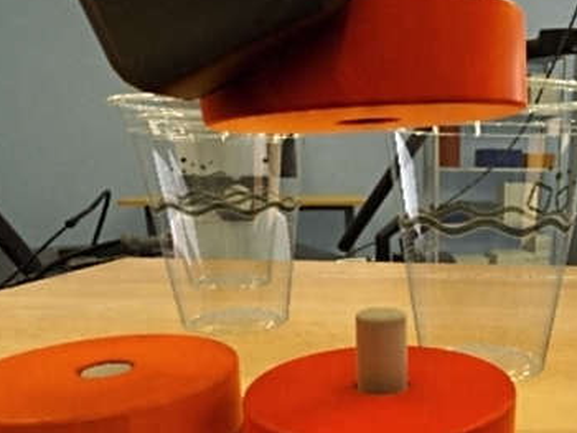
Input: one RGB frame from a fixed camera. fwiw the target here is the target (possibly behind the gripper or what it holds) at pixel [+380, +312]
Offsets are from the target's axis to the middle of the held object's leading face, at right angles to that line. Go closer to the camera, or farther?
Farther.
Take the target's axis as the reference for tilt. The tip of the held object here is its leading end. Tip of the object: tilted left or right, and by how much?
Right by 5°
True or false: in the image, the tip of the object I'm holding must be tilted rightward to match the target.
False
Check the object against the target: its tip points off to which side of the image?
Right
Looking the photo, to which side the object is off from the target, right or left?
Left
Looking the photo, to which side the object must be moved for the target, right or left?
Right
